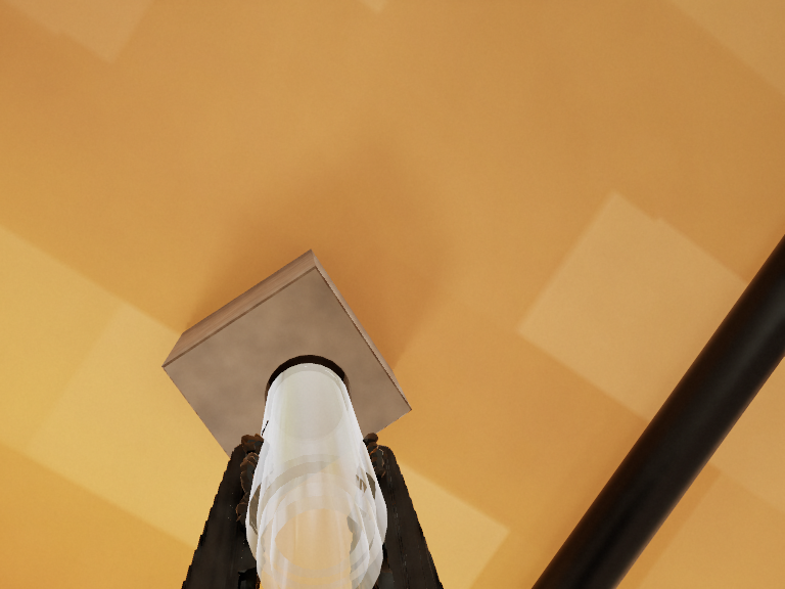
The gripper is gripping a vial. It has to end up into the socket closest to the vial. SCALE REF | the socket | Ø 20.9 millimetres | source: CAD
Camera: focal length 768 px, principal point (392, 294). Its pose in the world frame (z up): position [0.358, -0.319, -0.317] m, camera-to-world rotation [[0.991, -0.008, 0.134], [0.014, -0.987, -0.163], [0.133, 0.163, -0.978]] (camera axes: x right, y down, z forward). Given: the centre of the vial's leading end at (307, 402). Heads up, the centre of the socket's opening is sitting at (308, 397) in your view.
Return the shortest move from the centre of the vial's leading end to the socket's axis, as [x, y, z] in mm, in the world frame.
[0.7, -6.2, 0.0]
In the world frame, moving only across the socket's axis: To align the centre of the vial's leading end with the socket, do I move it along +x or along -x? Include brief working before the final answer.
Move right ≈ 0.2 mm, along [1.00, 0.08, 0.00]
Move farther from the camera ≈ 6.3 mm, along [0.08, -1.00, 0.00]
x: 0.2 × 1.0 + 6.3 × 0.08 = 0.7 mm
So: +x
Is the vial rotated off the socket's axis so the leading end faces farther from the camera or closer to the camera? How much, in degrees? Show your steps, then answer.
Leading end at (307, 402)
50 mm back along its center line: (313, 477)
If it were straight, that would be at (316, 507)
The difference has a component of 29.5 px closer to the camera
At about 6.53 px/mm, that's 29.5 / 6.53 = 4.5 mm
Its tail end leans asin(4.5 / 50) = 5° that way, so its leading end points farther from the camera
So: farther, 5°
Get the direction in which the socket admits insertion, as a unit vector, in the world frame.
[0.00, 0.00, -1.00]
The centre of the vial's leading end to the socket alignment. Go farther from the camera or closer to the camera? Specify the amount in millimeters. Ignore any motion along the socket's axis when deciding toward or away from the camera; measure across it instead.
farther, 6.3 mm
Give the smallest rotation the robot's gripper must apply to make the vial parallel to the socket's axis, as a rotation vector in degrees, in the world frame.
[5, 0, 0]
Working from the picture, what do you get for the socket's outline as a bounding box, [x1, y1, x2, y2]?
[264, 354, 351, 438]
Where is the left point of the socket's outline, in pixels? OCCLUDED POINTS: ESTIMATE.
(264, 401)
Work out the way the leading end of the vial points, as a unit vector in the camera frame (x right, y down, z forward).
[-0.13, -0.07, 0.99]
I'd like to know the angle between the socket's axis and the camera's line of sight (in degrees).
17°
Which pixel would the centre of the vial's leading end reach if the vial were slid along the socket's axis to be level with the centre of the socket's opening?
(305, 372)
